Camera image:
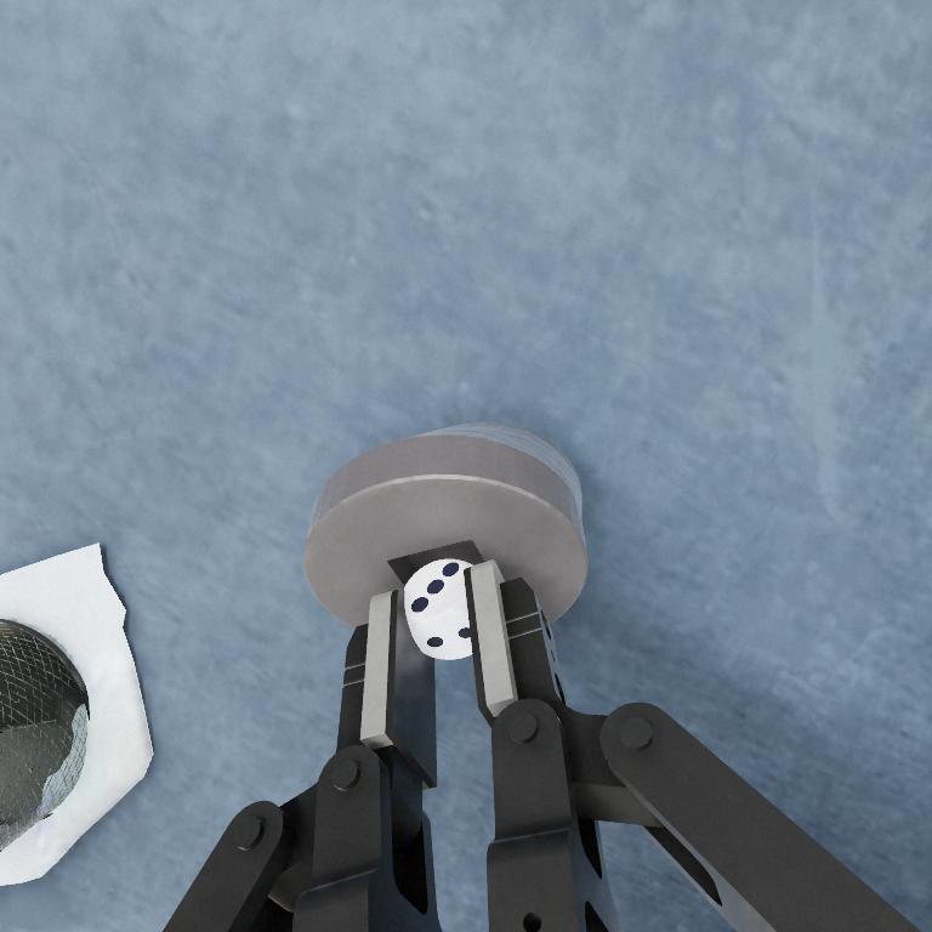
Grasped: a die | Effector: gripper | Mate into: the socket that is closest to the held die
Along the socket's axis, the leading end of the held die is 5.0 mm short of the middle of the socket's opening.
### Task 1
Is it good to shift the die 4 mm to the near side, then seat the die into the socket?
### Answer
Not yet. That move goes the wrong way. Tilt the die's tail end 2.9 degrees left and 6.2 degrees to the far side, pivoting on its leading end. Shift the die 4 mm to the far side. Then slide it straight in.
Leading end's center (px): (448, 582)
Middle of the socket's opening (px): (445, 576)
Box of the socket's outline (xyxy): [385, 539, 503, 610]
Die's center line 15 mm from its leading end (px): (450, 632)
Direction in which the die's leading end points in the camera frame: [-0.05, -0.61, 0.79]
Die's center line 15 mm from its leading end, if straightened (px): (446, 636)
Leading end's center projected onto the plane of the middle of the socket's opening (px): (448, 565)
